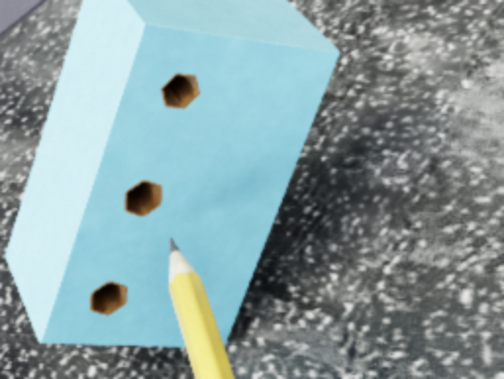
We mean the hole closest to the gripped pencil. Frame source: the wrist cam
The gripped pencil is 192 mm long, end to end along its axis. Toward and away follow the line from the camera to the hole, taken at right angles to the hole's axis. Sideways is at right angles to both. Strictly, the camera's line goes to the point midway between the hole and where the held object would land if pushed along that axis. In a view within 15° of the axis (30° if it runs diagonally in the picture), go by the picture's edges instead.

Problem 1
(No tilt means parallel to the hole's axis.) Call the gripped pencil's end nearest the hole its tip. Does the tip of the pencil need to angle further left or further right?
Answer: Further left

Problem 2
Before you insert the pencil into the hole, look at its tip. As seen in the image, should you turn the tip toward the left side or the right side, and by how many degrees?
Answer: The left side, 9 degrees

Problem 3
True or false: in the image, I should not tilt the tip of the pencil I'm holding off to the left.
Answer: False

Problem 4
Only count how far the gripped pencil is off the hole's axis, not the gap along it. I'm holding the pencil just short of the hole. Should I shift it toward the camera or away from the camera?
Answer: I should shift it toward the camera.

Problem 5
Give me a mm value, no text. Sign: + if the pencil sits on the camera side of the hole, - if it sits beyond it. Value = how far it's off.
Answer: -8.3
